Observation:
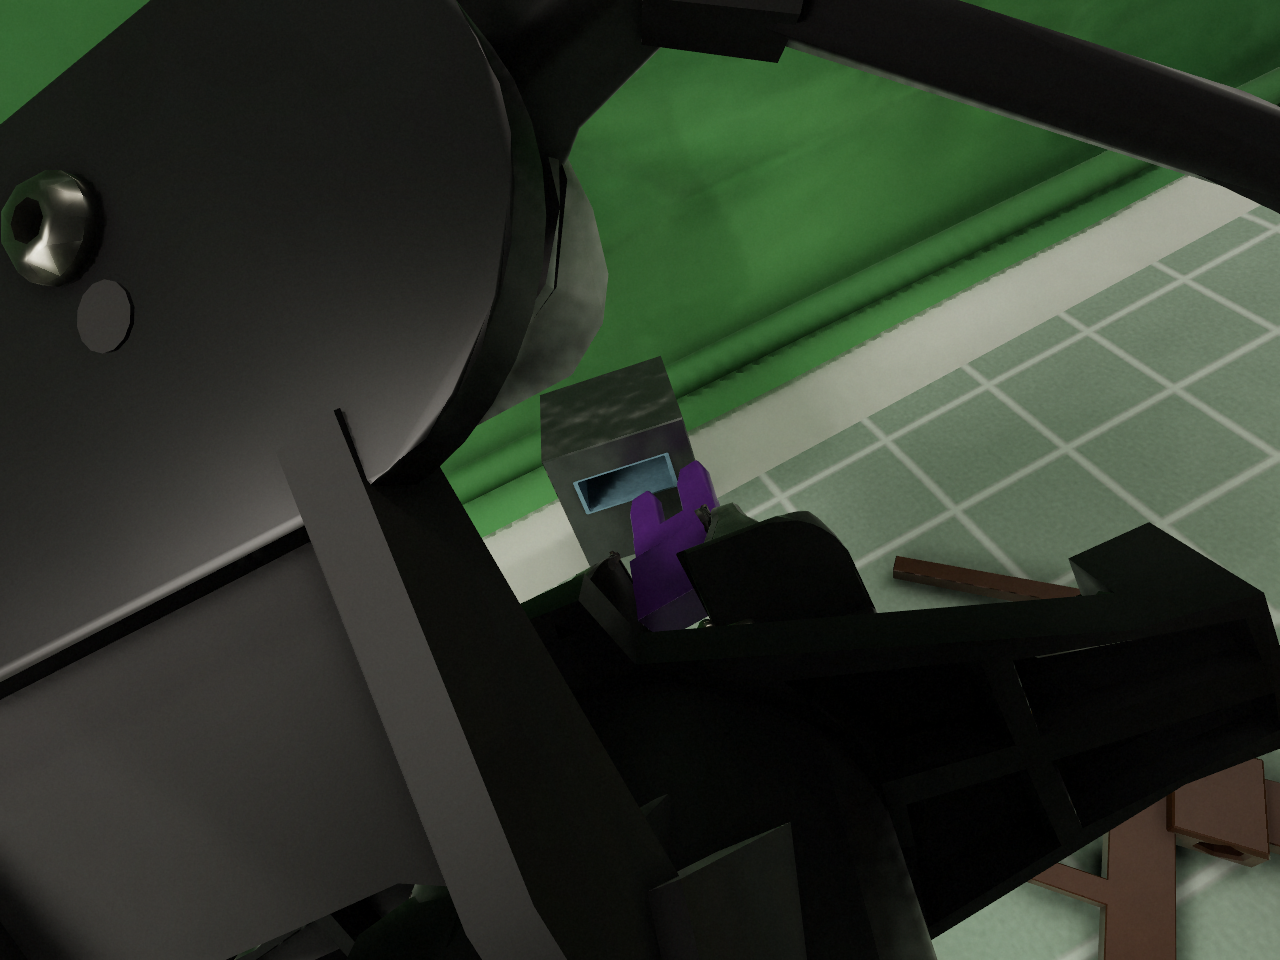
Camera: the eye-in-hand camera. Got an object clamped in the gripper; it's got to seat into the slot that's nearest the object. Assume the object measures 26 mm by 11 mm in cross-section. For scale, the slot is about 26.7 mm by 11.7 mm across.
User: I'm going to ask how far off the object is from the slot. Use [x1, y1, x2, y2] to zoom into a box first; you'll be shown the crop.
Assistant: [540, 380, 850, 690]
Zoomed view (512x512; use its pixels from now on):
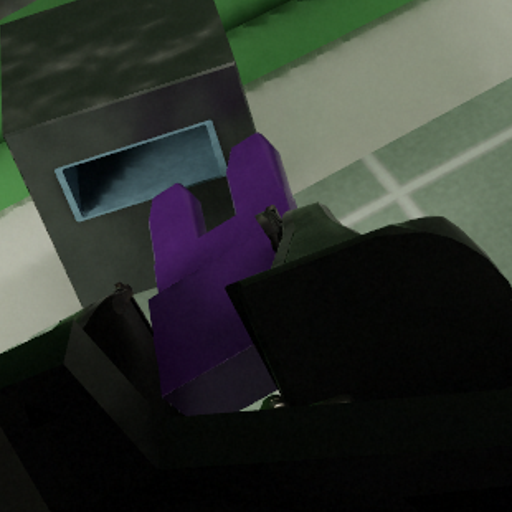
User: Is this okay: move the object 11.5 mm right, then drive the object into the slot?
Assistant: Not yet. That move goes the wrong way. Tilt the object's back end 3° towards the camera, pivoting on its leading end. Turn it 20° clockwise, as seen from its back end. Move the object 11.5 mm left. Then slide it straight in.
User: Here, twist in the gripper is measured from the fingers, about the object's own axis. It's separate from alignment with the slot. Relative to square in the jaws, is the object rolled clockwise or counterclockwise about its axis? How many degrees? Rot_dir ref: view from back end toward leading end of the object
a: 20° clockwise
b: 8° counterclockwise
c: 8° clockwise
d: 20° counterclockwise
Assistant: b
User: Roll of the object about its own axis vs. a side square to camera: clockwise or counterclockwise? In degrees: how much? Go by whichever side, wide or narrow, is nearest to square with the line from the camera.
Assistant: counterclockwise, 25°
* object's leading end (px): (208, 169)
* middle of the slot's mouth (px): (142, 172)
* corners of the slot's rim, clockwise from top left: (61, 169), (205, 123), (222, 174), (82, 218)
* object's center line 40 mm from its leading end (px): (247, 338)
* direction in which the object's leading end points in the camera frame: [-0.11, -0.62, 0.77]
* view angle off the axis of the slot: 36°
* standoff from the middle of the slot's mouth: 4.2 mm
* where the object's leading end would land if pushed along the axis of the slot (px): (205, 156)
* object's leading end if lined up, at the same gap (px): (145, 186)
